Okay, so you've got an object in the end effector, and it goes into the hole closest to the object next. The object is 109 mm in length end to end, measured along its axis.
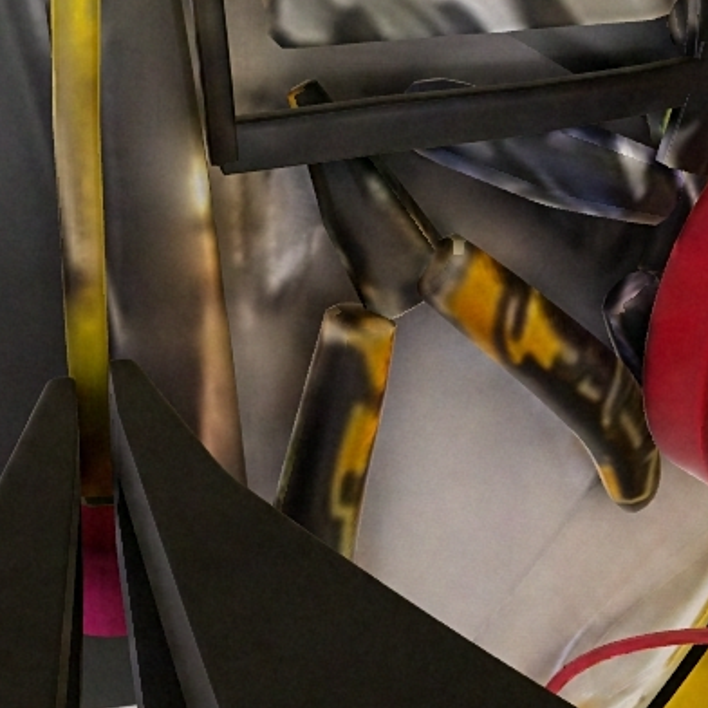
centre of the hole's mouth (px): (108, 496)
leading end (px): (96, 492)
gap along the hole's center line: 0.3 mm
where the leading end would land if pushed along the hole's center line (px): (96, 494)
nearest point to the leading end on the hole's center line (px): (108, 494)
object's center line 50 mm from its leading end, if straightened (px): (75, 145)

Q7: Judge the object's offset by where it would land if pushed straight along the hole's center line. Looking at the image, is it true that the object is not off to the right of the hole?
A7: Yes

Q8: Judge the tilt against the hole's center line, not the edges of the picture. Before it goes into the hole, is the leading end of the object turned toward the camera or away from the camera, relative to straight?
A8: away
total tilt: 5.8°
